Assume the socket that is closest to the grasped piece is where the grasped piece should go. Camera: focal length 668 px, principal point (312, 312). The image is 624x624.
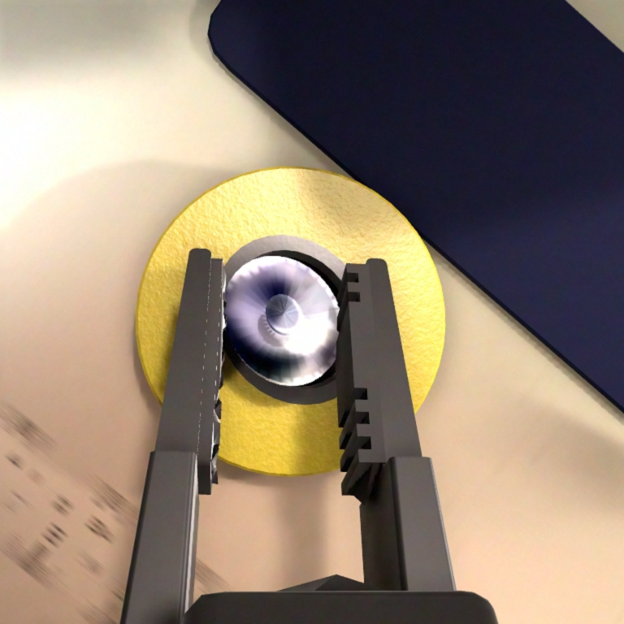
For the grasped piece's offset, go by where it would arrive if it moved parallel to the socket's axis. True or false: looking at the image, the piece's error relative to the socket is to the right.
False

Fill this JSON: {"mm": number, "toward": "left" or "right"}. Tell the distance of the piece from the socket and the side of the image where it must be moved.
{"mm": 2.8, "toward": "right"}

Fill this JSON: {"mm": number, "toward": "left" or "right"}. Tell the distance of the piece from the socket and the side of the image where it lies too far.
{"mm": 2.8, "toward": "left"}

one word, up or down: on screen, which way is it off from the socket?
down

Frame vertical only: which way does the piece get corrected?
Toward the top
